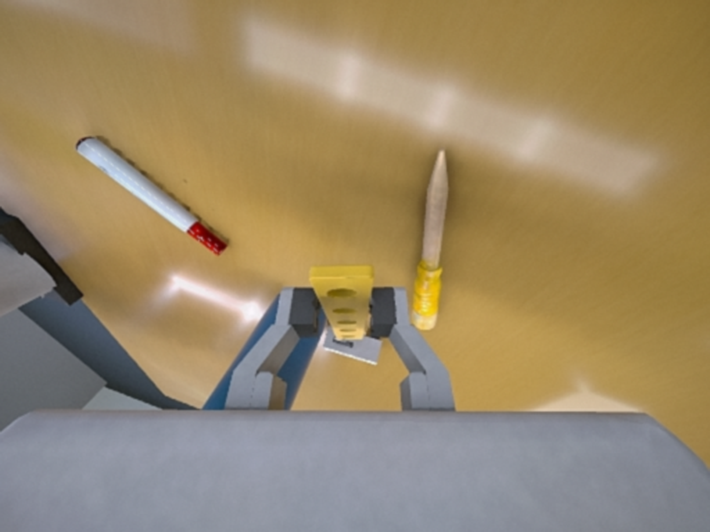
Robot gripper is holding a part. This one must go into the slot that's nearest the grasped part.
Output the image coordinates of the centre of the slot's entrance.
(343, 342)
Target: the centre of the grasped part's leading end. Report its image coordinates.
(349, 336)
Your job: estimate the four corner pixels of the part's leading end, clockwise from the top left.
(337, 333), (361, 333), (361, 339), (337, 339)
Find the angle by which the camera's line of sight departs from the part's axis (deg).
8
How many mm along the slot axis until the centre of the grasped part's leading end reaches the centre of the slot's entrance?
Can't tell exactly from nearly end-on: about 36 to 67 mm. A side view would settle it.
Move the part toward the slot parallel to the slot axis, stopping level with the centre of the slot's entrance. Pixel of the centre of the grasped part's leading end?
(351, 345)
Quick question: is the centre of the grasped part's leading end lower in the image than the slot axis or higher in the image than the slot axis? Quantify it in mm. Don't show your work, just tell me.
3.6 mm lower
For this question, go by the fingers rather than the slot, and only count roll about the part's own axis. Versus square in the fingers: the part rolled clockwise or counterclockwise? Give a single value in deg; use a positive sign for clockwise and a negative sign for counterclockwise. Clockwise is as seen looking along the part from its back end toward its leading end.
0
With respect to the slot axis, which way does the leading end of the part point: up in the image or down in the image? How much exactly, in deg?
1 degree up
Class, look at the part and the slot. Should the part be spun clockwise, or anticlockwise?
clockwise
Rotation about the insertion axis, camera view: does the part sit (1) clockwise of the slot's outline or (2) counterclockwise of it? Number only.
2
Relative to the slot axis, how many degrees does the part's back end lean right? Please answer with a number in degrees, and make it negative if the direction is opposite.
1
